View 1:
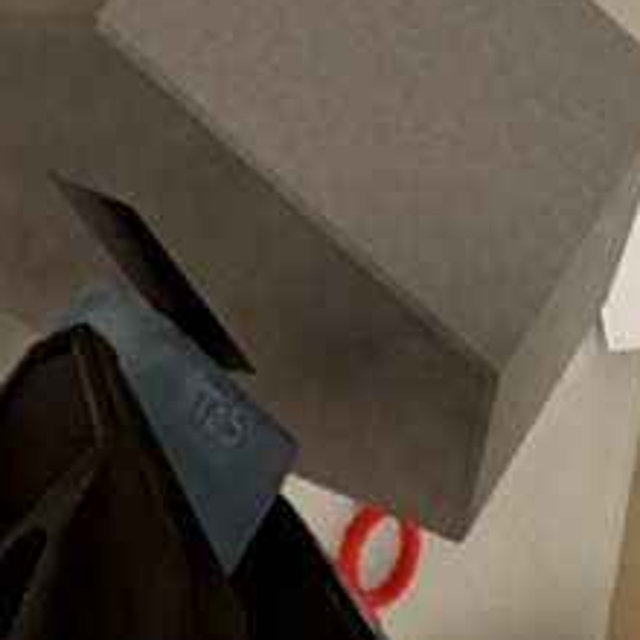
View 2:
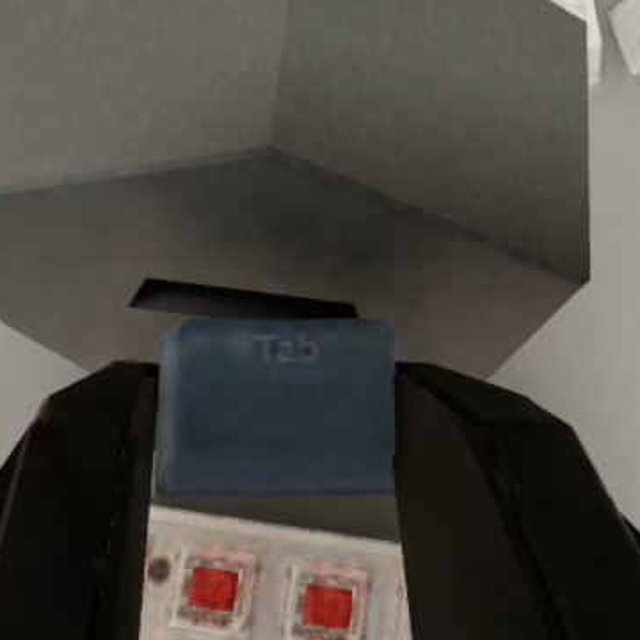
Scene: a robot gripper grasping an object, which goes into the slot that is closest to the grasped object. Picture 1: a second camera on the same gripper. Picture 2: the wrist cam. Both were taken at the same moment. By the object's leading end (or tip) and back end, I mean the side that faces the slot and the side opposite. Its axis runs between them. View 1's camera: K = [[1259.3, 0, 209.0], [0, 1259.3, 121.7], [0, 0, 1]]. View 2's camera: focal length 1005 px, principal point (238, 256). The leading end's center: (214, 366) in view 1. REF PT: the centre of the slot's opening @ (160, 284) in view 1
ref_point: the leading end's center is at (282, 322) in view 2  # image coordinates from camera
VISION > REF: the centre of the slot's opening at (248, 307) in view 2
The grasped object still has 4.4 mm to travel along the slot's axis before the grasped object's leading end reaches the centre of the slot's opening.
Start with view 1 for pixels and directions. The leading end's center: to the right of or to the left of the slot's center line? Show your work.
Leading end at (214, 366), slot at (160, 284)
Gap along the axis ≈ 4.4 mm
Pushed straight in, it lands at (242, 329)
Its miss has a component of 92.5 px right
Scale that way ≈ 10.61 px/mm
Offset = 92.5 / 10.61 = 8.7 mm
So: right
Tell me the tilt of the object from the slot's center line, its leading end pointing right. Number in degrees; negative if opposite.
-4
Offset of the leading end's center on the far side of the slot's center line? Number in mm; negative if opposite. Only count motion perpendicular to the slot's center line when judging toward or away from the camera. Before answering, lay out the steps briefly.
View 1: leading end at (214, 366), slot at (160, 284)
View 2: leading end at (282, 322), slot at (248, 307)
Let g be the gap along the axis, d the offset away from view 1's camera, and s the offset to the right in view 1
s ≈ 8.7 mm
In view 1 it looks 2.7 mm out along the axis: 0.95 g + 0.32 d - 0.01 s = 2.7
In view 2 it looks 4.0 mm across the axis (right is positive): 0.62 d + 0.78 s = 4.0
Solving: g = 4.4 mm, d = -4.5 mm
So: -4.5
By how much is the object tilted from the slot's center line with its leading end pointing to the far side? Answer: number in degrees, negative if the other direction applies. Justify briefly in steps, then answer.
Leading end at (214, 366)
10 mm back along its center line: (152, 460)
If it were straight, that would be at (148, 454)
The difference has a component of 3.2 px to the far side
At about 2.5 px/mm, that's 3.2 / 2.5 = 1.3 mm
Its back end leans asin(1.3 / 10) = 7° that way, so its leading end points to the near side
So: -7
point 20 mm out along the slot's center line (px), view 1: (26, 449)
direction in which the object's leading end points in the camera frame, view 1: [0.55, -0.77, 0.32]
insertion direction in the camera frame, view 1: [0.58, -0.69, 0.43]
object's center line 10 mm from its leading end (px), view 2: (284, 413)
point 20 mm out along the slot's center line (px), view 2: (227, 473)
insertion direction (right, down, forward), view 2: [0.12, -0.92, 0.38]
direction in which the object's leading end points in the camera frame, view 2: [-0.01, -0.95, 0.32]
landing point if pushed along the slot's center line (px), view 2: (286, 284)
